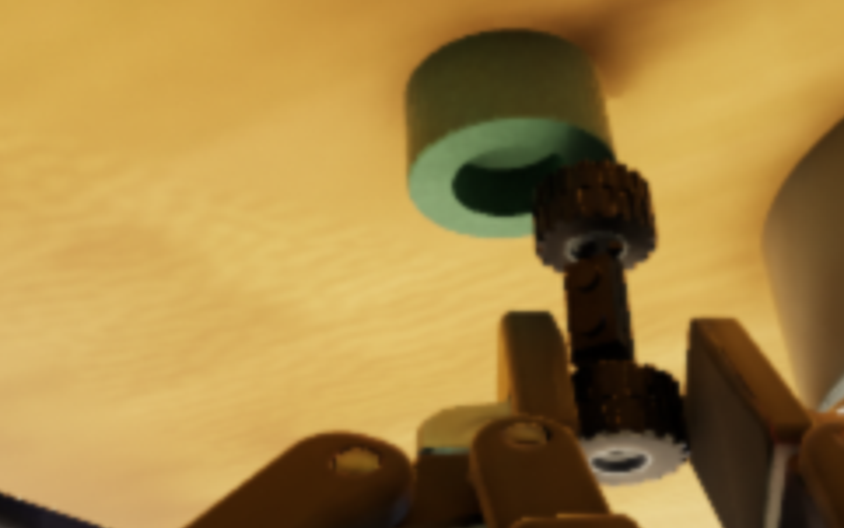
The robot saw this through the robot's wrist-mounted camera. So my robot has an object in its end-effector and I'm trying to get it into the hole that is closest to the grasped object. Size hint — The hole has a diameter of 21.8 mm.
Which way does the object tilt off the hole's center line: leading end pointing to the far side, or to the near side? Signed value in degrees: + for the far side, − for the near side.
2
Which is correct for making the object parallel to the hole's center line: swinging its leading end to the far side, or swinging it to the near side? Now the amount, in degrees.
near side, 2 degrees
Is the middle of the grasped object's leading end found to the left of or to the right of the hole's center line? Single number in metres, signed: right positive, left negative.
0.0133
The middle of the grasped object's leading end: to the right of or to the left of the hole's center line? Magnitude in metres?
right, 0.0133 m
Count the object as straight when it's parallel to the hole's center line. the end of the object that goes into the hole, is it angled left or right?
right
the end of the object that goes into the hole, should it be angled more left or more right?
left
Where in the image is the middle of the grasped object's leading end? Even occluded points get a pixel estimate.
[590, 193]
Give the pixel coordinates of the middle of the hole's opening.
[512, 182]
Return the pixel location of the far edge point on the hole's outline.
[519, 216]
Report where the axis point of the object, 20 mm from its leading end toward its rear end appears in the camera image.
[601, 292]
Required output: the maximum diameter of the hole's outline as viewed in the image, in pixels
122 px
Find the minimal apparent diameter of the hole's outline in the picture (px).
70 px
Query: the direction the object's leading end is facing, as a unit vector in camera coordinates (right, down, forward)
[-0.01, -0.77, 0.64]
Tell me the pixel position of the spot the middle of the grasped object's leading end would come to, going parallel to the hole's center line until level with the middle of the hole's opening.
[586, 173]
